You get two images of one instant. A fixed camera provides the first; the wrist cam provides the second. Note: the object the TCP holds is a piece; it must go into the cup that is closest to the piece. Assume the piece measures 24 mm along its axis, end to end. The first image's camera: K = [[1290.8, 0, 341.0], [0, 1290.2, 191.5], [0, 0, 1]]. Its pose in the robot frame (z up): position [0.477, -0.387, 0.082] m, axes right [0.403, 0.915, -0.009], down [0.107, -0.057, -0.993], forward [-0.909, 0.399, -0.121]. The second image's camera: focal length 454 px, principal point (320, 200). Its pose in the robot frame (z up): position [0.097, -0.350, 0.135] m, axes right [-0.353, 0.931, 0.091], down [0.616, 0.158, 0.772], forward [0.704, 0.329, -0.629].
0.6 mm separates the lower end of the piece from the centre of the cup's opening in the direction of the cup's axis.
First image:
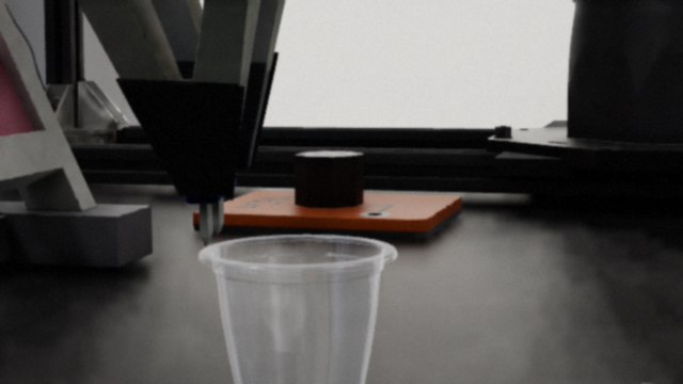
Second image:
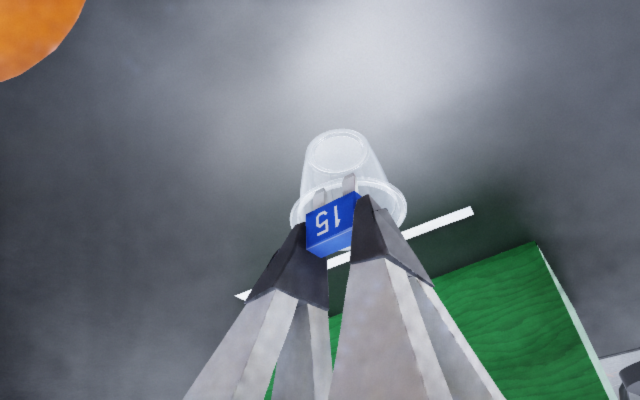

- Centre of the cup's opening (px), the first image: (298, 249)
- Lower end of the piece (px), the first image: (212, 238)
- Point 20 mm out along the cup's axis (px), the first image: (297, 158)
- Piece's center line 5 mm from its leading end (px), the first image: (212, 217)
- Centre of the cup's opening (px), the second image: (348, 219)
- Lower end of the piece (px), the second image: (334, 182)
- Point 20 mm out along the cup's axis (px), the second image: (356, 266)
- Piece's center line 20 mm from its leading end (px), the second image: (337, 233)
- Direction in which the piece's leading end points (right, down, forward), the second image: [-0.03, -0.80, 0.60]
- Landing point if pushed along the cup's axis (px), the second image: (333, 180)
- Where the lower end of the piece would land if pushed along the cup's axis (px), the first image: (212, 241)
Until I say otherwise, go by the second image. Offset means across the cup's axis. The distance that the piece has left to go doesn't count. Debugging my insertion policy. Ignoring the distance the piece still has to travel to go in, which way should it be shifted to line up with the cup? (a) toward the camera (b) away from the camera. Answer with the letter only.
b
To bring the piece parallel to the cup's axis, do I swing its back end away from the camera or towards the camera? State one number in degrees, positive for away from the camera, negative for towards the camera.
-2.2
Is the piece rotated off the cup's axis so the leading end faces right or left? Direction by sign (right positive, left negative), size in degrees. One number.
+3.5
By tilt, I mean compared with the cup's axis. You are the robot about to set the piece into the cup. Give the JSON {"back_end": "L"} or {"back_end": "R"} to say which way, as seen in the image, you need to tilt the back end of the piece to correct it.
{"back_end": "R"}
